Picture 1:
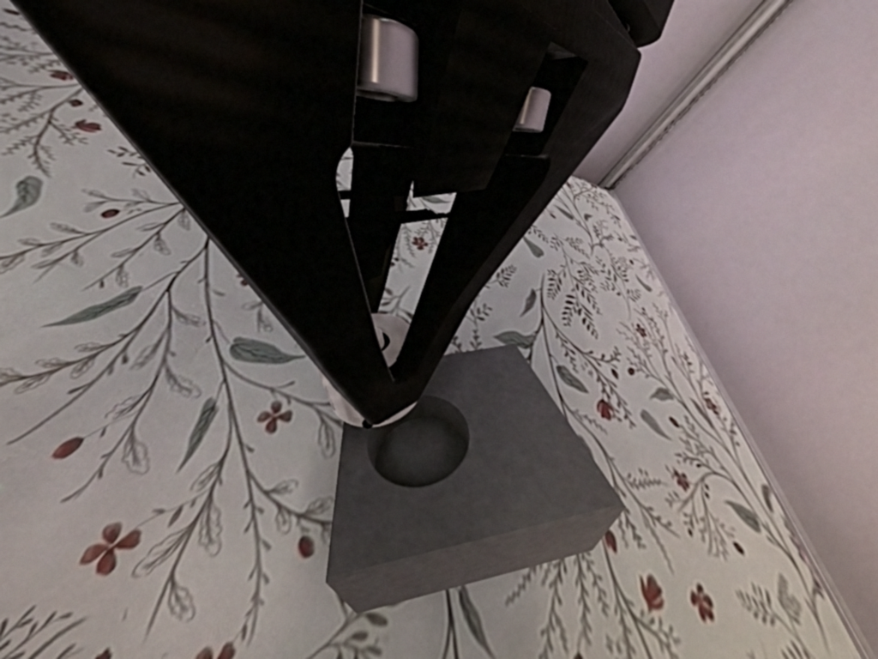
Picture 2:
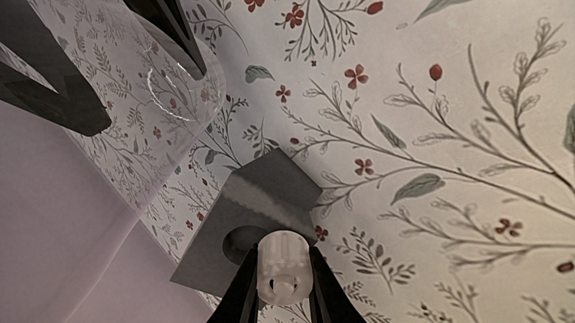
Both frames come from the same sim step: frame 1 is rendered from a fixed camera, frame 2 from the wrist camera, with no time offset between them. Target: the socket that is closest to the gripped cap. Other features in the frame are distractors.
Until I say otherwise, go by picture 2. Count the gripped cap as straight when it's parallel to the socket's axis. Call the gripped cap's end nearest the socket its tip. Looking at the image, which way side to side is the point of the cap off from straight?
Right

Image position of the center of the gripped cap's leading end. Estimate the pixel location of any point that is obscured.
x=283, y=252

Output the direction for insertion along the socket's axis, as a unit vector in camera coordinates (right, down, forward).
[-0.09, -0.34, 0.94]

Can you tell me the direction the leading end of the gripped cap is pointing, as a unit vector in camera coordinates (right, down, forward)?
[-0.04, -0.32, 0.95]

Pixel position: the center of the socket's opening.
x=249, y=246

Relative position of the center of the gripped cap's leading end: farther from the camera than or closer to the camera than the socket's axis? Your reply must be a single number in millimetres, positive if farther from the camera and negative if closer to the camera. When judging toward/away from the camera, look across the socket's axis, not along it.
-1.4

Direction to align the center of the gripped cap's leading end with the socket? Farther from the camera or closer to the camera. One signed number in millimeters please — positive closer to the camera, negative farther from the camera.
-1.4

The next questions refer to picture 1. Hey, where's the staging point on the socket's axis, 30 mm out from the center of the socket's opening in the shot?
x=406, y=353

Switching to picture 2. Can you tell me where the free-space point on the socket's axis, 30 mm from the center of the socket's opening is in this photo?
x=242, y=302

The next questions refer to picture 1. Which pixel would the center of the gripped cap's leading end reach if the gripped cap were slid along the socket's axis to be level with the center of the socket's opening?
x=380, y=399

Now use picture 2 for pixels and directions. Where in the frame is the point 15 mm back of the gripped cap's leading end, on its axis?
x=283, y=277

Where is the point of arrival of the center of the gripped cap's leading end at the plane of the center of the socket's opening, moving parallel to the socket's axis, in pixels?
x=282, y=243

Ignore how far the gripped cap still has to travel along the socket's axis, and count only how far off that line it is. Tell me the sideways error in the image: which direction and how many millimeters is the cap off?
Right, 18.4 mm

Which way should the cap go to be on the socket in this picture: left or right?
left

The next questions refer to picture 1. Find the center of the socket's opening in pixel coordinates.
x=418, y=434

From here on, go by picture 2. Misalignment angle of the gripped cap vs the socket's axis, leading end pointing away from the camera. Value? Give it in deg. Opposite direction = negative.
1

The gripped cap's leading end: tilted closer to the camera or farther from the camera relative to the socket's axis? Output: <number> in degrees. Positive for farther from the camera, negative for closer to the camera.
1

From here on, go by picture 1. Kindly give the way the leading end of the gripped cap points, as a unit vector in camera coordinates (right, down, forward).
[0.03, 0.78, 0.62]

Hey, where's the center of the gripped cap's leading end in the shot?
x=377, y=386

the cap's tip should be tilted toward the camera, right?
yes

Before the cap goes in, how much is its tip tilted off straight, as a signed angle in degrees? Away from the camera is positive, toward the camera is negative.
+3°
